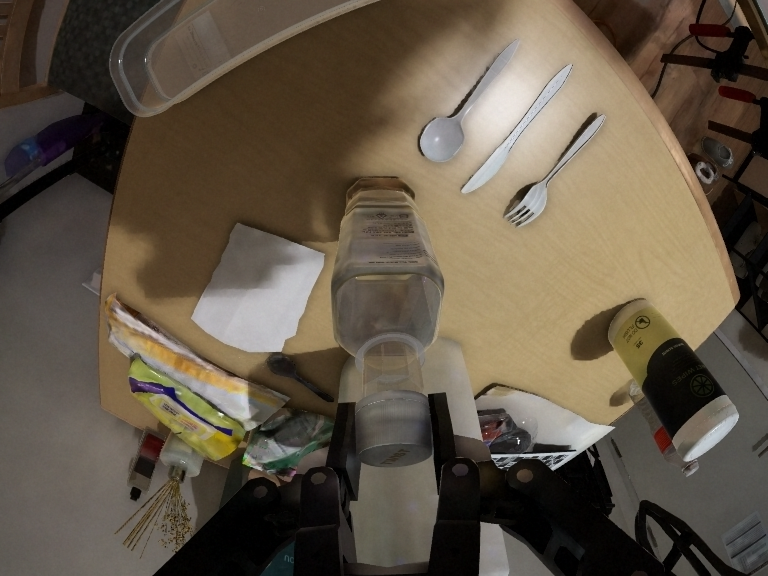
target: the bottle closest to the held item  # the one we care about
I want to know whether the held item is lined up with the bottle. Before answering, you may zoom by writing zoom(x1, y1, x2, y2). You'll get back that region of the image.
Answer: zoom(320, 370, 440, 490)
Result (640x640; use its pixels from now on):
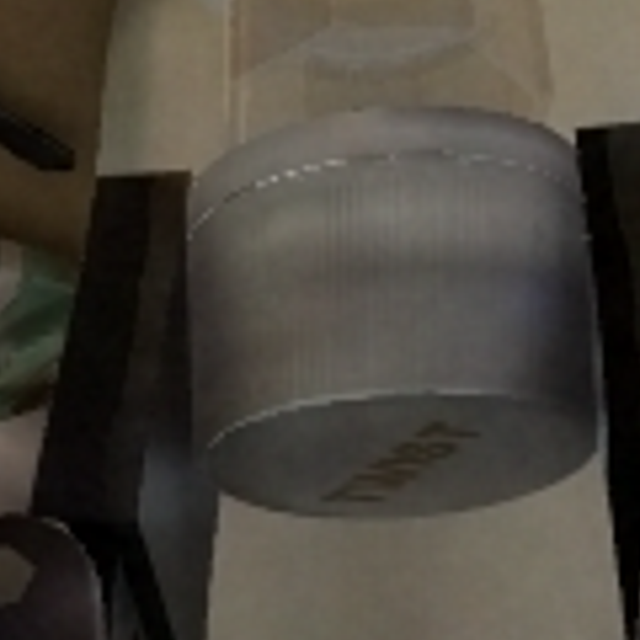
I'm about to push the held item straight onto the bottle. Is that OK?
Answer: No. Tilt the held item's rear end 10 deg towards the camera, pivoting on its leading end. Move the held item 3.5 mm towards the camera. Then guide it straight on.
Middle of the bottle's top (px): [386, 130]
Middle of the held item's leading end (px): [387, 204]
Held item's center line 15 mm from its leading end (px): [398, 382]
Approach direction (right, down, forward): [-0.03, -0.56, 0.83]
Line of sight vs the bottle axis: 51 deg
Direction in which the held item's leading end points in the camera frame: [-0.04, -0.69, 0.73]
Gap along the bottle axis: 4.7 mm
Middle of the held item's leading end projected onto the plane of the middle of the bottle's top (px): [384, 158]
